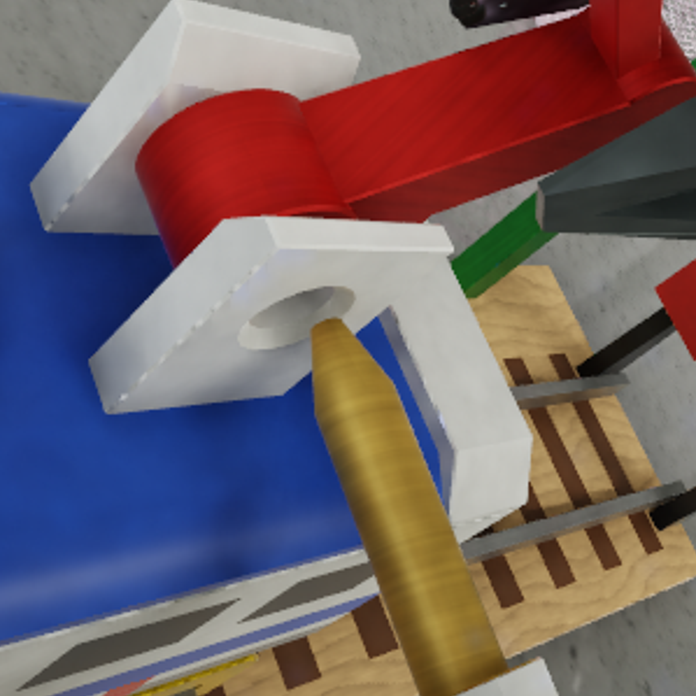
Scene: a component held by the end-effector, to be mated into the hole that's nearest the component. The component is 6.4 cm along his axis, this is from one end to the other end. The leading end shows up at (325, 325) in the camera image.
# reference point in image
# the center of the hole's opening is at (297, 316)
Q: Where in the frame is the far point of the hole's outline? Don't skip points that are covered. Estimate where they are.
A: (304, 333)
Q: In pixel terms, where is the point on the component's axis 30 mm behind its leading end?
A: (442, 626)
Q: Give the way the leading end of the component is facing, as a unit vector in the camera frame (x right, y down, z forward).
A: [-0.38, -0.86, 0.34]
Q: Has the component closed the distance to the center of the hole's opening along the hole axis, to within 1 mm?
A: yes
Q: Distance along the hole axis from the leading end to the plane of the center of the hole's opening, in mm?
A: 0.4 mm
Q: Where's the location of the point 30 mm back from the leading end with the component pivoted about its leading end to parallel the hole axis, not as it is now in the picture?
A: (446, 624)
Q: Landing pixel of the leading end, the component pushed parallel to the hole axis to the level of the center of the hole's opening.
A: (324, 321)
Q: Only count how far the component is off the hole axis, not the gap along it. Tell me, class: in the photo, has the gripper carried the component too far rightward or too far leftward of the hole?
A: It has carried it too far rightward.
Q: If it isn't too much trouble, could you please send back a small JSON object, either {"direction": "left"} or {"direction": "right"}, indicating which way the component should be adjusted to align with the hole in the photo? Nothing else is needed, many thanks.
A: {"direction": "left"}
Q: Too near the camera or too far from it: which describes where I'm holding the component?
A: Too far from it.
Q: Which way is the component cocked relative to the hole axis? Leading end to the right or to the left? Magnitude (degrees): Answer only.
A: right, 1°
